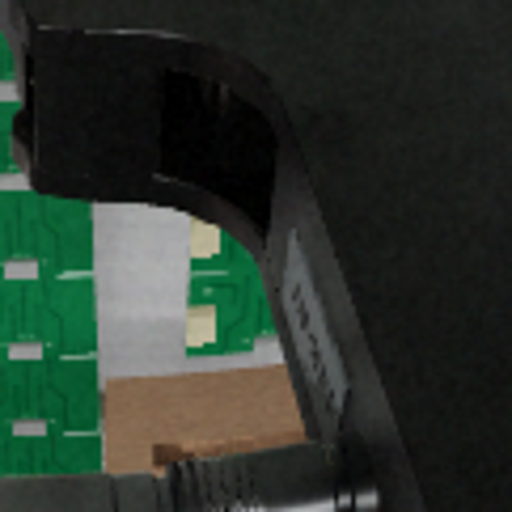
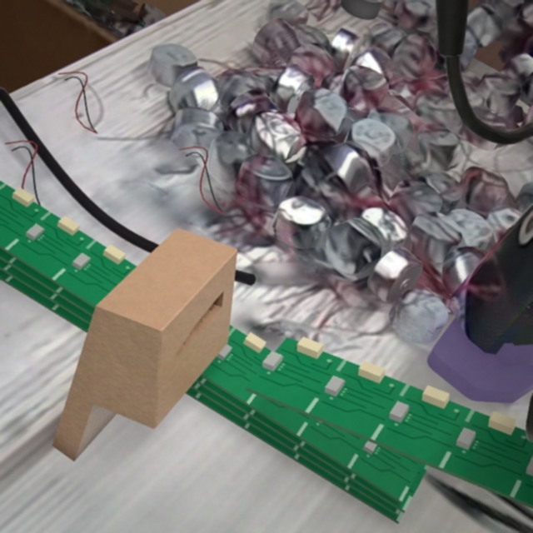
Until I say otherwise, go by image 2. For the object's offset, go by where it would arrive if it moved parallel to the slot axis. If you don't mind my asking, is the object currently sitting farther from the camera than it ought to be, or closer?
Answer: closer

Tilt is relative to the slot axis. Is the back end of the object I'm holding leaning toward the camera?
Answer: Yes.

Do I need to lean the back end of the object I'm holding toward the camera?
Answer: No.

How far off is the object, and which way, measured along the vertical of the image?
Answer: 3.3 mm toward the bottom

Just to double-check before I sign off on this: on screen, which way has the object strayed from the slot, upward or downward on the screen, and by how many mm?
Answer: Downward, 3.3 mm

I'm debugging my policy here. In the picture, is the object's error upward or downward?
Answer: Downward
